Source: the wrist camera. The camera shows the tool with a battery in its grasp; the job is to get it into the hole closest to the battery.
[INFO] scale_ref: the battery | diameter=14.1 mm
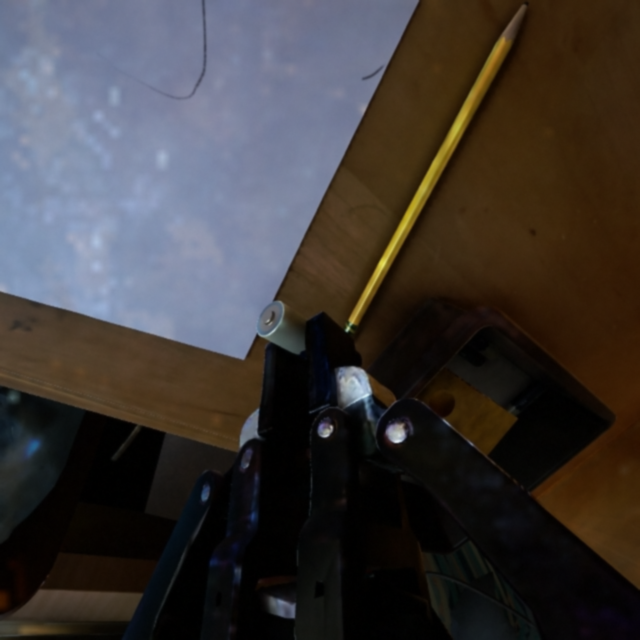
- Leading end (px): [349, 364]
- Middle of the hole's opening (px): [441, 403]
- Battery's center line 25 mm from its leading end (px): [314, 343]
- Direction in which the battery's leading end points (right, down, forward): [0.63, 0.43, 0.65]
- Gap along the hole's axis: 56.9 mm
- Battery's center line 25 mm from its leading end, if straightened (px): [306, 340]
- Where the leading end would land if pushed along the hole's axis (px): [425, 406]
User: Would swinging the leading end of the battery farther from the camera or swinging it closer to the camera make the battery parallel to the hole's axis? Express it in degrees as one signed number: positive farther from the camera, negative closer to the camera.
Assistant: -14
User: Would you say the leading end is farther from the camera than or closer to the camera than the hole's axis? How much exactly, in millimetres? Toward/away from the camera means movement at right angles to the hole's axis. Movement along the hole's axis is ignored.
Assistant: 7.9 mm farther
